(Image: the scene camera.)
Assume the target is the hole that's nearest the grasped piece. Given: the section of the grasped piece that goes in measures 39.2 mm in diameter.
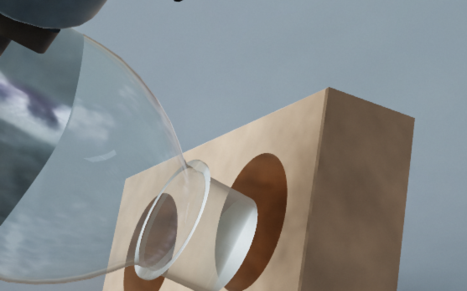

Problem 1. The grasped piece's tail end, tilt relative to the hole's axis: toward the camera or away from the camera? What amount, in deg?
Away, 2°
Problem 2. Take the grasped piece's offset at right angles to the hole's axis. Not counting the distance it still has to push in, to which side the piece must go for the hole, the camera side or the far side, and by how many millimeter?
To the far side, 1.4 mm.
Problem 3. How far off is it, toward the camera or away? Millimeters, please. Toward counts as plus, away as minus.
+1.4 mm
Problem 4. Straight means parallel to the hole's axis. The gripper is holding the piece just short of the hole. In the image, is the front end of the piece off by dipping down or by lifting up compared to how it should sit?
down
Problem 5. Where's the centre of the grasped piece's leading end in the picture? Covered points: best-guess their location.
(226,245)
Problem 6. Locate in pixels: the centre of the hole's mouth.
(249,221)
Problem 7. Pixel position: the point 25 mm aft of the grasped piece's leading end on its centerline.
(157,212)
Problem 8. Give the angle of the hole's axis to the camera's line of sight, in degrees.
64°
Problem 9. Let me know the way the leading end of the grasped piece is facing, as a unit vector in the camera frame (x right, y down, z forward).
[0.79, 0.46, 0.40]
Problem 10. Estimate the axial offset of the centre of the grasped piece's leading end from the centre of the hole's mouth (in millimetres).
6.0 mm
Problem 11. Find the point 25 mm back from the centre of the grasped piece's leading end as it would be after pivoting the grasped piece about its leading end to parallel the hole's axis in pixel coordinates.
(153,226)
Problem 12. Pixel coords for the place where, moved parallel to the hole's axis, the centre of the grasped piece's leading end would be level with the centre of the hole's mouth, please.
(243,250)
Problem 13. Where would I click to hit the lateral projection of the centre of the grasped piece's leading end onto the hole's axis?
(232,216)
